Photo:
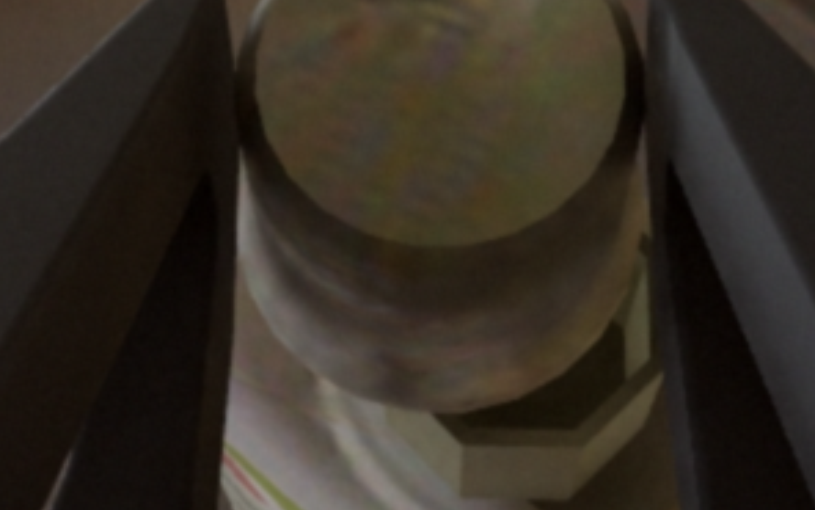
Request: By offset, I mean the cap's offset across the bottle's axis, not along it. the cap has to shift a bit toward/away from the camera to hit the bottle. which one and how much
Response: toward, 2.6 mm

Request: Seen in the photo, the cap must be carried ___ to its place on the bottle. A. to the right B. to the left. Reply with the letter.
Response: A
